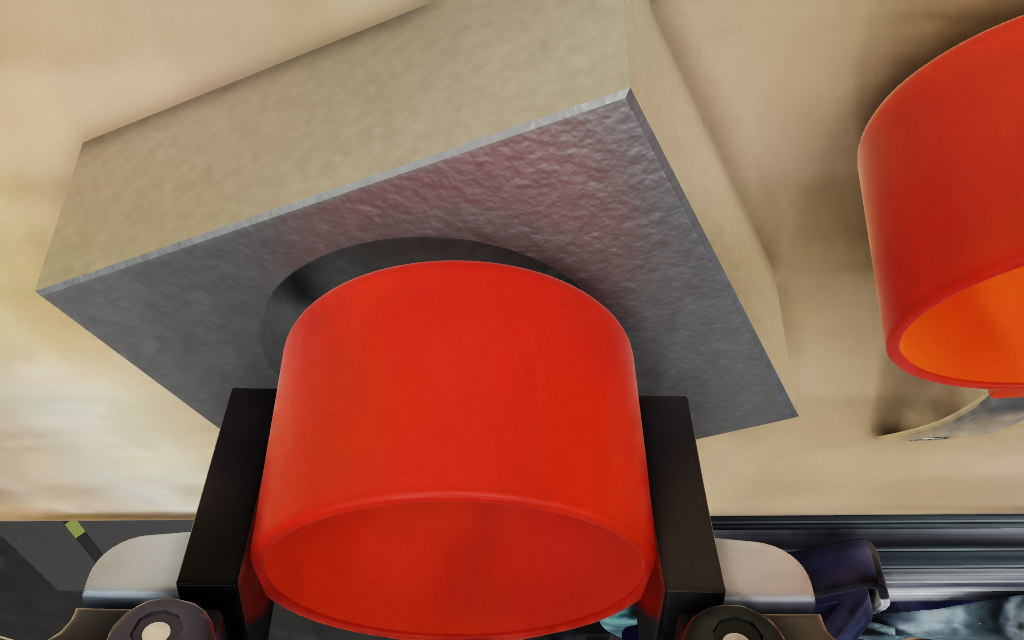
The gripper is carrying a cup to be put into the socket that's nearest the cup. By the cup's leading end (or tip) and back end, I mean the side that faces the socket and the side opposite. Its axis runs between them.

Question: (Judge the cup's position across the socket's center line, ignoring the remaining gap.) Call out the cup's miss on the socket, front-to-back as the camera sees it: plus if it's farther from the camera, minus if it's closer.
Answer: -4.5 mm
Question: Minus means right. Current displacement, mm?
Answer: -3.8 mm
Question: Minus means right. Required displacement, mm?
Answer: 3.8 mm
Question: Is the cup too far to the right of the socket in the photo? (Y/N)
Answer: Y
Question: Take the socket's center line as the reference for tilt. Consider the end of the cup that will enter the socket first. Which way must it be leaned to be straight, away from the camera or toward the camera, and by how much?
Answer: Away from the camera, 3°
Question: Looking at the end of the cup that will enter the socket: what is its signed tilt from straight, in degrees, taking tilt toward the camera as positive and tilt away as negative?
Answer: 3°
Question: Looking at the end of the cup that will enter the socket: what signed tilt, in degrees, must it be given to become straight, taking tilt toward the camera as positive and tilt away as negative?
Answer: -3°
